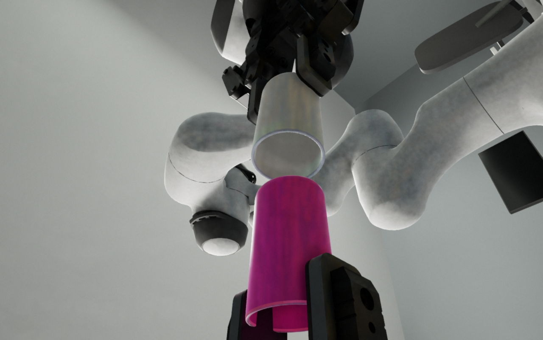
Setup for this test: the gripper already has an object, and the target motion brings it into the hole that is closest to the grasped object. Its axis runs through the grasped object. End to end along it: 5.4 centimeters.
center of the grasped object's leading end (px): [289, 192]
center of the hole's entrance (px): [287, 158]
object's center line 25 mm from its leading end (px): [293, 243]
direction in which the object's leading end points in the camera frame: [-0.03, -0.77, 0.63]
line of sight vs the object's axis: 54°
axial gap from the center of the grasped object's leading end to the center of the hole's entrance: 22 mm
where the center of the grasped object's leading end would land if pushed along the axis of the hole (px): [288, 156]
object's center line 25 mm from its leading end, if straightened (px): [289, 241]

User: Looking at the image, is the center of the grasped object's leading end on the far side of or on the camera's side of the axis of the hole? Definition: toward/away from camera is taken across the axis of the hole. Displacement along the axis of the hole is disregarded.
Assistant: camera's side

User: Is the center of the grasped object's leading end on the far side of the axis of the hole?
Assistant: no

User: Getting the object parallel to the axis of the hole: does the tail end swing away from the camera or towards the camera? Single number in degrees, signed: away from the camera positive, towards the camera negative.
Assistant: -5

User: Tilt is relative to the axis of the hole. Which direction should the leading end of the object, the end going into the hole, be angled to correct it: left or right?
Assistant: right

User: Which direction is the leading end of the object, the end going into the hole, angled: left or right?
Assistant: left
